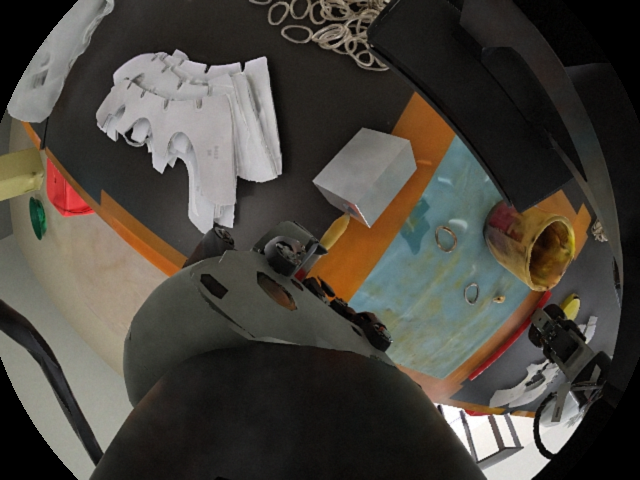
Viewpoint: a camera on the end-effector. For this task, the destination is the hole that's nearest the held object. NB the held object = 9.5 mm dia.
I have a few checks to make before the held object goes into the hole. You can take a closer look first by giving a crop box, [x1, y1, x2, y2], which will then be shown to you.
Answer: [300, 170, 400, 270]
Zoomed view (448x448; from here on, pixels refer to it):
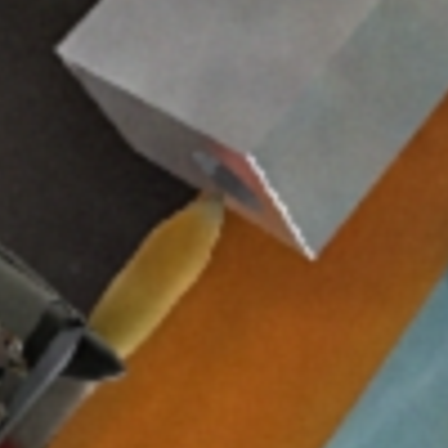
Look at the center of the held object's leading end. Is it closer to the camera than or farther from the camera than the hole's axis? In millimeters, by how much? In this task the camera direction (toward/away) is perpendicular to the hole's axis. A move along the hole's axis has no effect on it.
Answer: Hard to tell from this view: probably between 2.0 mm farther and 15.0 mm farther. A closer look or another angle would help.
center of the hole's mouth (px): (229, 182)
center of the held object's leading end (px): (224, 193)
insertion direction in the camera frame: [0.65, -0.76, 0.04]
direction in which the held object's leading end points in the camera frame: [0.63, -0.77, 0.10]
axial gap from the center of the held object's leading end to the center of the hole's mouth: 0.1 mm
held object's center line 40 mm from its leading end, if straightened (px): (53, 395)
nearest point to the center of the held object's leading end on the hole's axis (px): (229, 183)
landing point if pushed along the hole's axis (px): (225, 192)
